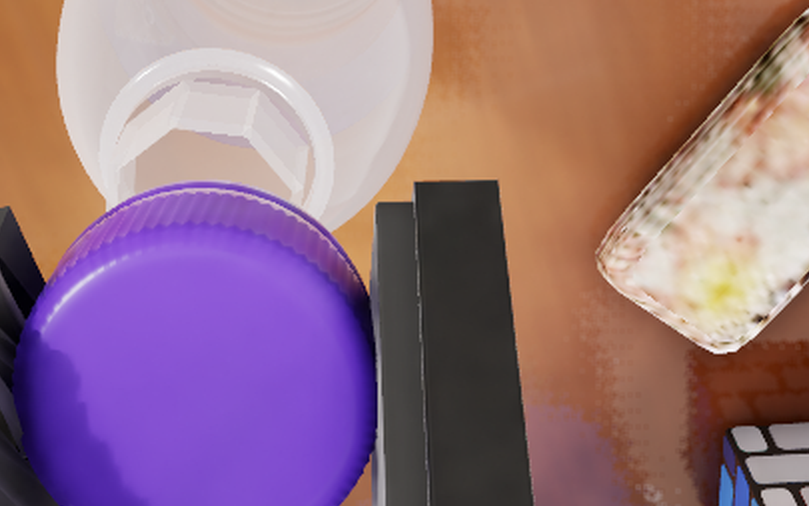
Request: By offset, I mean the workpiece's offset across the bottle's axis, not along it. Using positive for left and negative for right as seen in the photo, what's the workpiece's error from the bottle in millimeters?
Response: -3.7 mm
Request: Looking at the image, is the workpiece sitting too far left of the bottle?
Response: No
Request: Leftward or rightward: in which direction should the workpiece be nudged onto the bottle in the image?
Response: Leftward
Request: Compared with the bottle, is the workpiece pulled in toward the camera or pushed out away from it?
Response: Pulled in
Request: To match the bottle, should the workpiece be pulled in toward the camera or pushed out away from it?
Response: Pushed out
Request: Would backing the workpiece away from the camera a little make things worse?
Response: No
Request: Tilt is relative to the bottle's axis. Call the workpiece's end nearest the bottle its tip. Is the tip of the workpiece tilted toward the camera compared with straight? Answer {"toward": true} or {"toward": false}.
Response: {"toward": false}
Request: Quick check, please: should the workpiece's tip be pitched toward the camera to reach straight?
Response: Yes
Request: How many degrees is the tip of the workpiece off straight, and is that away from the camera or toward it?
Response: 10°, away from the camera
